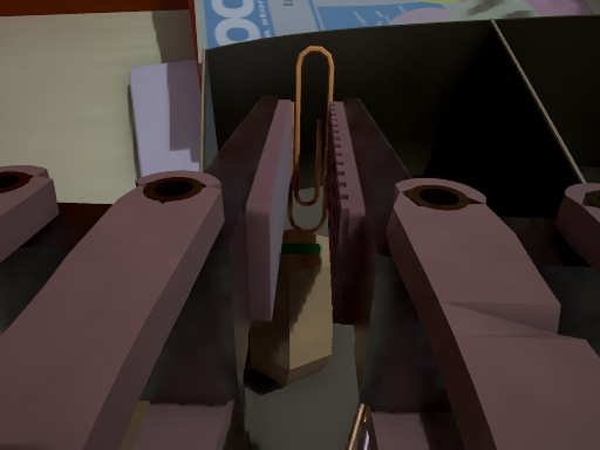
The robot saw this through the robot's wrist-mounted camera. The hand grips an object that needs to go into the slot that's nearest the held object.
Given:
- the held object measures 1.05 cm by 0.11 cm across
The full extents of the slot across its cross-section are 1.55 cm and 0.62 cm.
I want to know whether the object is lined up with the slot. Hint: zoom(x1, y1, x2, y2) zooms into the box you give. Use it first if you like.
zoom(200, 80, 390, 270)
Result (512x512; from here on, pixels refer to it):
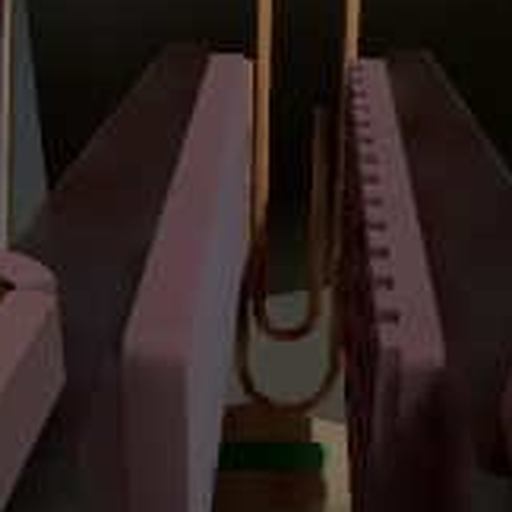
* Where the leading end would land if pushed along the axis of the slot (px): [286, 443]
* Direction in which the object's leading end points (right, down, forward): [-0.02, 0.91, 0.41]

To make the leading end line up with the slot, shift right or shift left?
Left

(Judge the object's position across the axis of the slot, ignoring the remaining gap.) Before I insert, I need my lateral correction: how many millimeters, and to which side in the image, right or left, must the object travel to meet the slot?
4 mm, left

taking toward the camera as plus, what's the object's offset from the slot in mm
-3 mm

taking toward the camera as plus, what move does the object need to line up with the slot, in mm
+3 mm
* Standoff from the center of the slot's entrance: 3 mm
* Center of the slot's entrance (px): [246, 455]
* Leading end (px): [286, 413]
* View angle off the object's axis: 64.8 degrees
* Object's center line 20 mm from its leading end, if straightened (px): [289, 221]
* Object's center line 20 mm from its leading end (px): [292, 221]

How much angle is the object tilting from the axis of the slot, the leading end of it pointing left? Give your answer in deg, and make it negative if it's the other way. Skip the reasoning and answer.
+0.7
